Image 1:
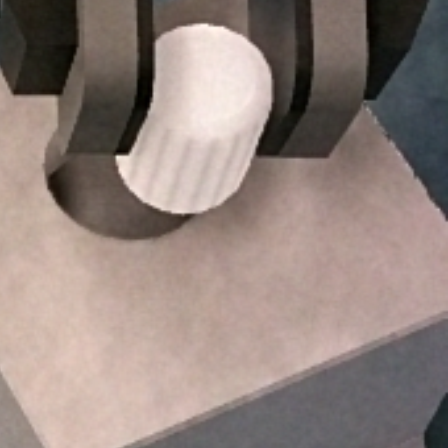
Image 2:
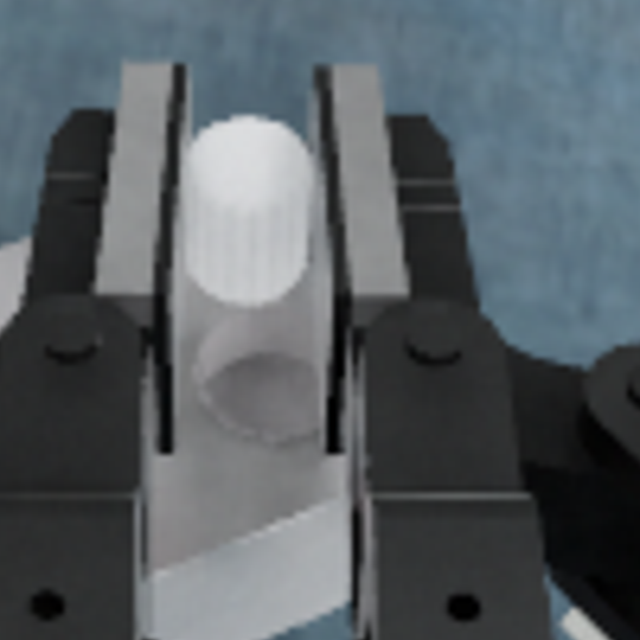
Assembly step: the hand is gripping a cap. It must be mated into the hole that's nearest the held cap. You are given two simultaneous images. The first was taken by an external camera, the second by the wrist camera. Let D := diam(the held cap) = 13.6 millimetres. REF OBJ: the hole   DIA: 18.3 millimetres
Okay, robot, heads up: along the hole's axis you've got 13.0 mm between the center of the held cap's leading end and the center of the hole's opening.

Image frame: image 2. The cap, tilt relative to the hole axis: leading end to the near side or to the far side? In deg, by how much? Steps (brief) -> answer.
Leading end at [245, 263]
10 mm back along its center line: [247, 207]
If it were straight, that would be at [247, 212]
The difference has a component of 6.0 px to the far side
At about 7.29 px/mm, that's 6.0 / 7.29 = 0.8 mm
Its tail end leans asin(0.8 / 10) = 5° that way, so its leading end points to the near side
So: Near side, 5°
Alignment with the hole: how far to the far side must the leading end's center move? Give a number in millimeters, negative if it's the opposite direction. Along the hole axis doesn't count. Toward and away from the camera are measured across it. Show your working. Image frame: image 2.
Image 2: leading end at [245, 263], hole at [272, 371]
Image 1: leading end at [178, 161], hole at [126, 169]
Let g be the gap along the axis, d the offset away from image 2's camera, and s the offset to the right in image 2
s ≈ -3.7 mm
In image 2 it looks 12.3 mm out along the axis: 0.5 g + 0.86 d + 0.02 s = 12.3
In image 1 it looks 2.1 mm out along the axis: 0.53 g - 0.83 d - 0.18 s = 2.1
Solving: g = 13.2 mm, d = 6.7 mm
So: -6.7
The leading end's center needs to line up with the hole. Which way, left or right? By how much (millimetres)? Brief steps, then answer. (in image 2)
Leading end at [245, 263], hole at [272, 371]
Gap along the axis ≈ 13.0 mm
Pushed straight in, it lands at [243, 322]
Its miss has a component of 30.7 px left
Scale that way ≈ 8.38 px/mm
Offset = 30.7 / 8.38 = 3.7 mm
So: Right, 3.7 mm
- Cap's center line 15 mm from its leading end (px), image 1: [201, 93]
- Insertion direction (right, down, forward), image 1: [0.06, 0.50, 0.87]
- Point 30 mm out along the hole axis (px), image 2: [280, 227]
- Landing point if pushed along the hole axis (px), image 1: [161, 222]
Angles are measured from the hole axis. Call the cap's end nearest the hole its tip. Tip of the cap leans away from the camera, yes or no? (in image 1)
Yes
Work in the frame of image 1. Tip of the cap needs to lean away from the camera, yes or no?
No
